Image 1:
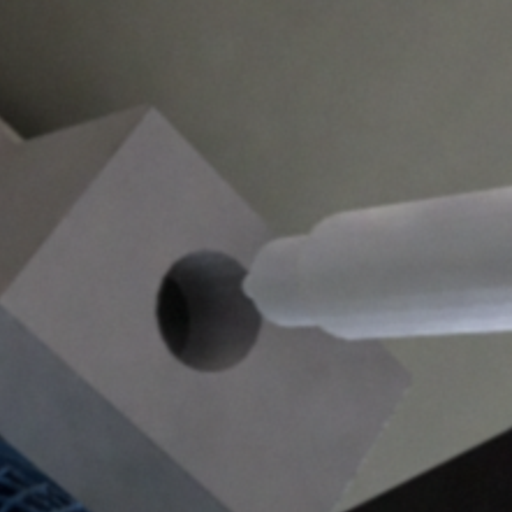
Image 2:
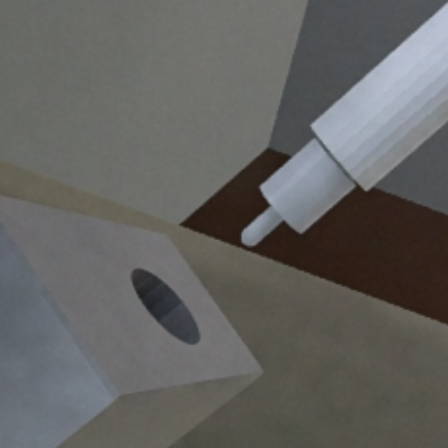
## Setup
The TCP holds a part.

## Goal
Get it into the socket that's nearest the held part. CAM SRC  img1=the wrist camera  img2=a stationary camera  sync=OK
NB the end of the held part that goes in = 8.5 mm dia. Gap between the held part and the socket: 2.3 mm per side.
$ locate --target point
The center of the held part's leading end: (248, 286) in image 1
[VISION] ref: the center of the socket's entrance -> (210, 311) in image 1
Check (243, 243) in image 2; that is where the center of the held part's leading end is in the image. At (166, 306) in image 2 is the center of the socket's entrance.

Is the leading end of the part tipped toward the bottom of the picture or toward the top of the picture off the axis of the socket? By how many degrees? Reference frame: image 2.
2° down
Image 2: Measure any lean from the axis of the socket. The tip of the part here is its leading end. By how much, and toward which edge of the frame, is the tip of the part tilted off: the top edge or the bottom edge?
2° toward the bottom edge
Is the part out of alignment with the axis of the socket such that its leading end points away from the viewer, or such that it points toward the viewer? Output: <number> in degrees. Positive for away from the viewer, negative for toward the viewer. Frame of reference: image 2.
-1
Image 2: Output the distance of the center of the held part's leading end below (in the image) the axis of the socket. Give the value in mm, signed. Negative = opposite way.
-0.1
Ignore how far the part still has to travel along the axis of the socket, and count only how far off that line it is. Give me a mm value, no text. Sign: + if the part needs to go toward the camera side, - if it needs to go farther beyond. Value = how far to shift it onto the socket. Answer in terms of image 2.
4.1
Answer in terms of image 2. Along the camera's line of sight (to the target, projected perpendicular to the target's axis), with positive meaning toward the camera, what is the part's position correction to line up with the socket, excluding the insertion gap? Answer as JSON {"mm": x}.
{"mm": 4.1}
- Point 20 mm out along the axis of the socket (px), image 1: (319, 297)
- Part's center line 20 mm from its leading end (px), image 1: (363, 274)
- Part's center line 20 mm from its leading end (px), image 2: (350, 149)
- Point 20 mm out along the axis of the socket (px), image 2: (276, 217)
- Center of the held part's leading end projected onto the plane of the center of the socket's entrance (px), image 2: (173, 299)
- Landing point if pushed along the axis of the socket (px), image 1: (178, 296)
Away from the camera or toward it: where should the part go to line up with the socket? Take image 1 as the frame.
Away from it
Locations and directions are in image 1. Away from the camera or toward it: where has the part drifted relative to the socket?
Toward it
